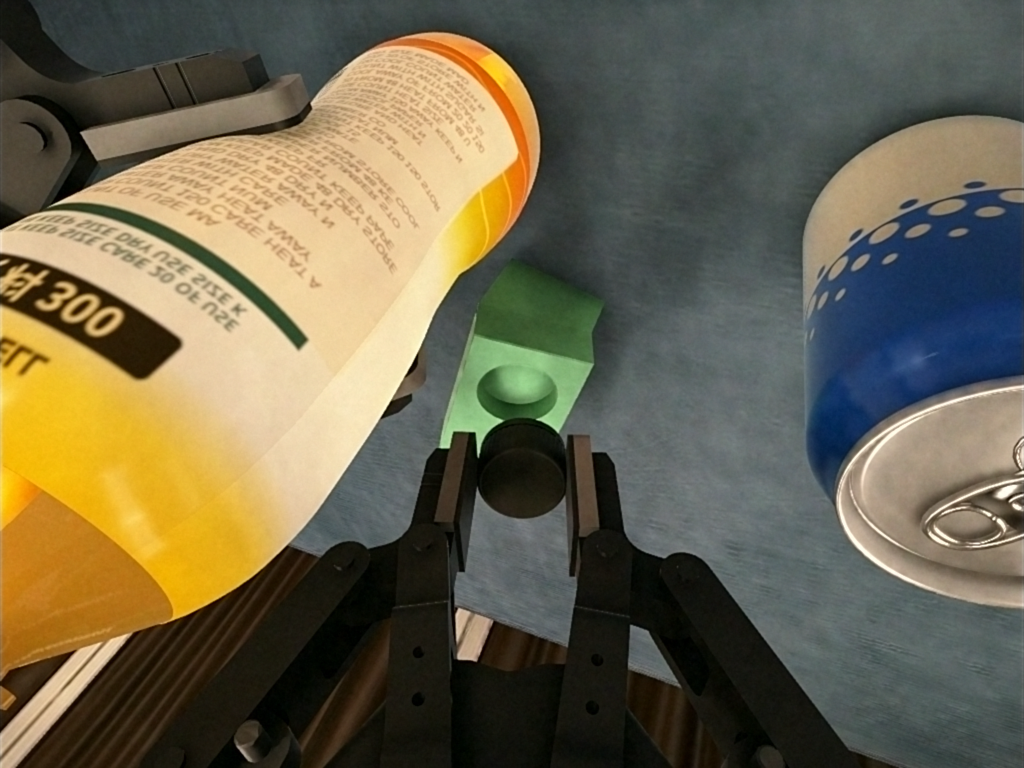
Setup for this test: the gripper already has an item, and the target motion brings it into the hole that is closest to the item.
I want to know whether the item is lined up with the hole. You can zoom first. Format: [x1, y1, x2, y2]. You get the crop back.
[460, 320, 720, 580]
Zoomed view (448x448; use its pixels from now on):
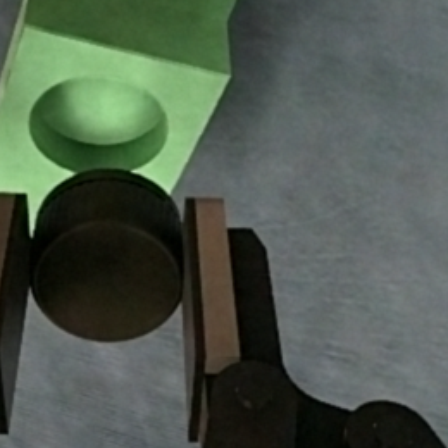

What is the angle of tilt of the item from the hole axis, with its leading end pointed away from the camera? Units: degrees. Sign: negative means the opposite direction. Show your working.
If it were straight, the item would be seen about 50° from end-on
It's seen about 35° from end-on
Its tail end leans 50 - 35 = 15° towards the camera, so its leading end points away from the camera
Answer: 15

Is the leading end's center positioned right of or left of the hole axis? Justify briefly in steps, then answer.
Leading end at [108, 230], hole at [98, 128]
Gap along the axis ≈ 30.2 mm
Pushed straight in, it lands at [113, 123]
Its miss has a component of 15.1 px right
Scale that way ≈ 4.57 px/mm
Offset = 15.1 / 4.57 = 3.3 mm
Answer: right
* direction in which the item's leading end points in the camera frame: [0.02, -0.47, 0.88]
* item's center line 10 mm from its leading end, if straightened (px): [106, 271]
